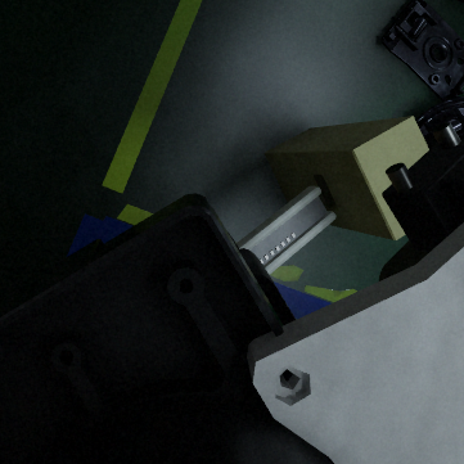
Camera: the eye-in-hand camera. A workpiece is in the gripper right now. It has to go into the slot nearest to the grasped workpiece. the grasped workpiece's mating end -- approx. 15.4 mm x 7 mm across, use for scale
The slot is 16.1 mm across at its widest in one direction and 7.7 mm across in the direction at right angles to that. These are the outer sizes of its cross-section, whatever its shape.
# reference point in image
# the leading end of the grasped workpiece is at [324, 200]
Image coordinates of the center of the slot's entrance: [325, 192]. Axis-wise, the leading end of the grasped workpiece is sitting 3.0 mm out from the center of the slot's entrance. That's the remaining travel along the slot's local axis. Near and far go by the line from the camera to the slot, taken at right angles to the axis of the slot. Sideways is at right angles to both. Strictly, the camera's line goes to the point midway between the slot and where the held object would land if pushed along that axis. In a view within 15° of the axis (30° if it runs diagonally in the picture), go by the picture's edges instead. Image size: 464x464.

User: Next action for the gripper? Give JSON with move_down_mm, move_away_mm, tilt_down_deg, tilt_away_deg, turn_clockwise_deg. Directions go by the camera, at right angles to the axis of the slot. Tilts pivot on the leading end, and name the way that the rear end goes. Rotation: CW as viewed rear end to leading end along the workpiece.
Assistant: {"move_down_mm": -2.6, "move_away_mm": 0.7, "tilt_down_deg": -7, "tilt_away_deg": 4, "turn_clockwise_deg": 1}

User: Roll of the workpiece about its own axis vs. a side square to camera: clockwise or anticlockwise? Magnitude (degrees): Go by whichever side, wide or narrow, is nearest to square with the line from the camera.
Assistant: clockwise, 22°
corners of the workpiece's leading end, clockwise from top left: [309, 184], [319, 184], [339, 217], [328, 216]
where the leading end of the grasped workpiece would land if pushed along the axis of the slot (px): [329, 197]
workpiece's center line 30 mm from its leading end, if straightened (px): [262, 237]
